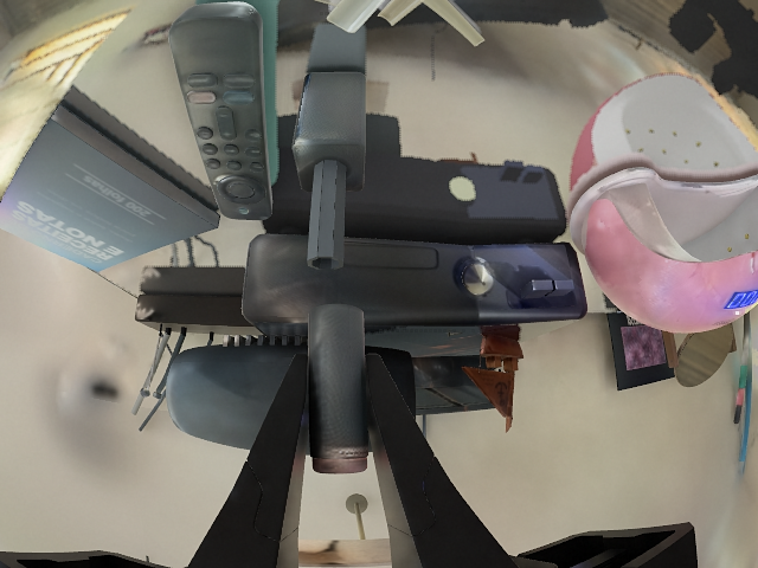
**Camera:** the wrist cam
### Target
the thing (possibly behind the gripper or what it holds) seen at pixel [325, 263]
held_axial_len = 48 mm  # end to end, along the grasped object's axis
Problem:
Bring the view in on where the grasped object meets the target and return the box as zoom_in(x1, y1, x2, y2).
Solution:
zoom_in(210, 200, 480, 470)
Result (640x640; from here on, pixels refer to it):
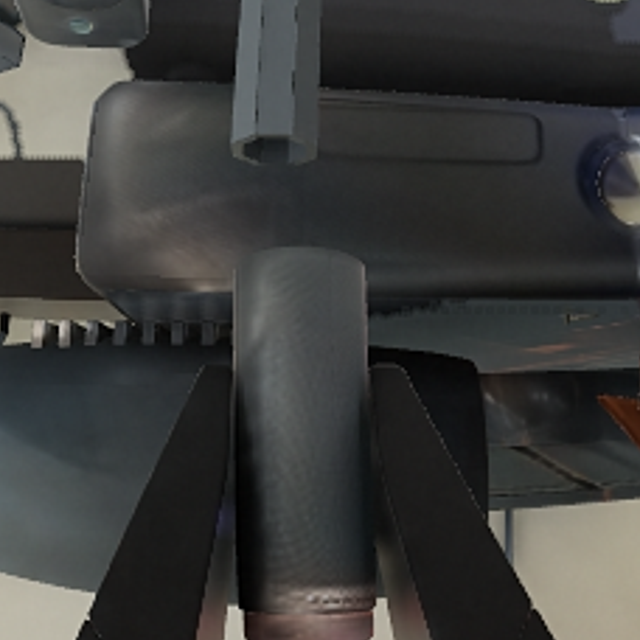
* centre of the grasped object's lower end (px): (299, 271)
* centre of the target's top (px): (274, 151)
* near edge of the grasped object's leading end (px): (301, 246)
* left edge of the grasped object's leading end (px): (234, 271)
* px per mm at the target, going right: 7.0
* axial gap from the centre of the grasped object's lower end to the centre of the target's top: 18.4 mm
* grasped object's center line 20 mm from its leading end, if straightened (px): (298, 425)
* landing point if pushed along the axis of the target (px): (302, 142)
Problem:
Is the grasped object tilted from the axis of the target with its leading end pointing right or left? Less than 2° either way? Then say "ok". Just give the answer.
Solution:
ok
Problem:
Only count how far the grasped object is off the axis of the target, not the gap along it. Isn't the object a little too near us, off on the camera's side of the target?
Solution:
Yes
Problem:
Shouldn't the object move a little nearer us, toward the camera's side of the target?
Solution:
No
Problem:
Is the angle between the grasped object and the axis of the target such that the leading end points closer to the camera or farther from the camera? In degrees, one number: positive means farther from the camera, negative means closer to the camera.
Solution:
8
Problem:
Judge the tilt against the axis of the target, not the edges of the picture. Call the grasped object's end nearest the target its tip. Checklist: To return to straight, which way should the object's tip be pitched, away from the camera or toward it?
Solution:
The tip should be pitched 8° toward the camera.
